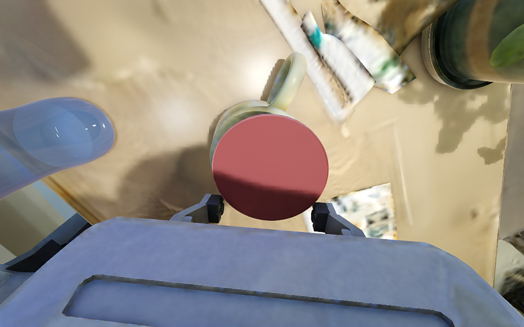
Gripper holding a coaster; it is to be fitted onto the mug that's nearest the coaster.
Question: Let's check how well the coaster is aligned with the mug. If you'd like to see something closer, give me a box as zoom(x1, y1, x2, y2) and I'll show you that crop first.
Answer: zoom(150, 40, 380, 270)
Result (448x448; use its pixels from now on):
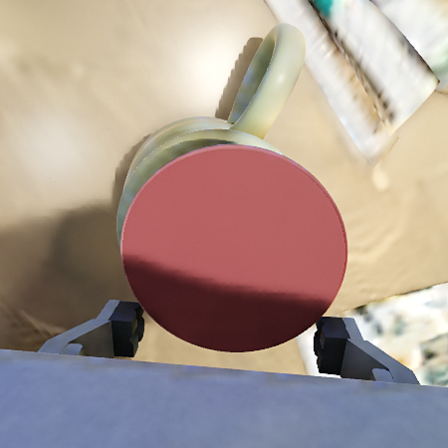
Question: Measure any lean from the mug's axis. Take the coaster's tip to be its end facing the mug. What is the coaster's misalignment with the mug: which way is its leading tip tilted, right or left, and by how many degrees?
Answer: Right, 12 degrees
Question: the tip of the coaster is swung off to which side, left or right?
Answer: right
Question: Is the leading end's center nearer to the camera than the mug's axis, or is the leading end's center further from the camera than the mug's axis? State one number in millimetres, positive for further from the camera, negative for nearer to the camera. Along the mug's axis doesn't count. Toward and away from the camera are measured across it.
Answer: -3.8
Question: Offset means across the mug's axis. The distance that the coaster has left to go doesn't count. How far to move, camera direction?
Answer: 3.8 mm away from the camera.
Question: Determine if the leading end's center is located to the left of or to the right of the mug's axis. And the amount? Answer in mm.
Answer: right, 2.0 mm
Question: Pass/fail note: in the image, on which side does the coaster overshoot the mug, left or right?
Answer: Right
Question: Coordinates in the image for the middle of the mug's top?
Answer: x=218, y=235
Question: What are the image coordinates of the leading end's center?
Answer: x=231, y=257
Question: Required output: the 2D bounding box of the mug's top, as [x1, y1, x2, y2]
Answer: [121, 137, 309, 314]
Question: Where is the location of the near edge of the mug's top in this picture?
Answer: x=184, y=143
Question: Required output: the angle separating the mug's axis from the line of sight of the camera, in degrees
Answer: 23°
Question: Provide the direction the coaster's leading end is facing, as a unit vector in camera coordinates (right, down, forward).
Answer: [0.08, -0.38, 0.92]
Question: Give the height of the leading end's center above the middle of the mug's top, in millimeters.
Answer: 35.6 mm
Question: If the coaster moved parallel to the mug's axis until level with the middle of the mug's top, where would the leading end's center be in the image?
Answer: x=220, y=227
